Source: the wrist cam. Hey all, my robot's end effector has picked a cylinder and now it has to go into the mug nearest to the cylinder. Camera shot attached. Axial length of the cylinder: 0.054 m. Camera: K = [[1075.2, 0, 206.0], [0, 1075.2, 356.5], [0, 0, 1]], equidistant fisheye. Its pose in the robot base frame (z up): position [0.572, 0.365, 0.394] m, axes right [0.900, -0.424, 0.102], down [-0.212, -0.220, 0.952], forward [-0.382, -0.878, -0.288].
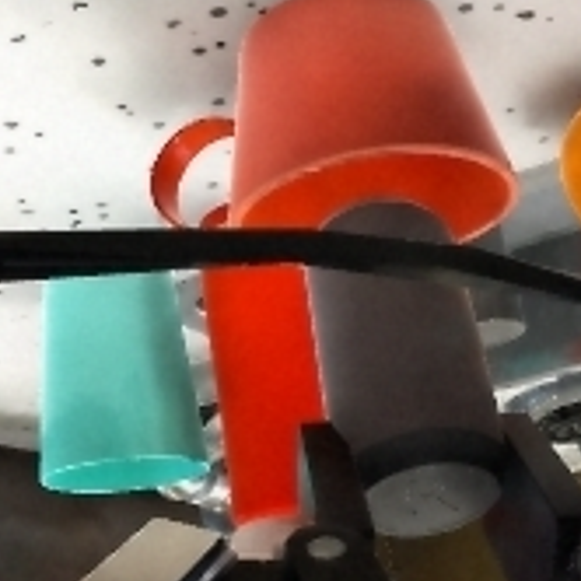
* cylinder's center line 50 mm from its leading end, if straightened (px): (419, 515)
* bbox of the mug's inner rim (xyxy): [239, 151, 507, 265]
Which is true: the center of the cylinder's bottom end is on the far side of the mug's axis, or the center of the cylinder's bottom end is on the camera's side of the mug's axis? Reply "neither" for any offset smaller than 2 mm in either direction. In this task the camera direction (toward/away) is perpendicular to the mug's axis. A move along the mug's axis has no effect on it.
camera's side
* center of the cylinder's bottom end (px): (376, 241)
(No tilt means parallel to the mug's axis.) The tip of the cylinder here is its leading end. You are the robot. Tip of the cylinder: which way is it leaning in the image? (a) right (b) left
b
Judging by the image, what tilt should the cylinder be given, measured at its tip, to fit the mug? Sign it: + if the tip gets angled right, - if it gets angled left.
2°
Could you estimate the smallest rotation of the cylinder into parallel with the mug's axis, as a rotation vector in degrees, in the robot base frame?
[20, -6, 0]
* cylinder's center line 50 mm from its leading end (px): (423, 478)
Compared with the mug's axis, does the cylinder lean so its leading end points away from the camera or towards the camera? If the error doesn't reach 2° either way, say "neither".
away
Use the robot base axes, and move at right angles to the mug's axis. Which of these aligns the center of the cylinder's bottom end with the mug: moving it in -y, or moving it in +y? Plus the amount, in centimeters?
-y, 1.4 cm
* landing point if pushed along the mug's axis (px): (367, 186)
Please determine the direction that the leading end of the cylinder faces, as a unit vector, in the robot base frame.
[-0.11, -0.34, -0.93]
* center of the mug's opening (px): (375, 215)
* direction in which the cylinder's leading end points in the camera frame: [-0.05, -0.79, 0.61]
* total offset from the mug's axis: 1.4 cm
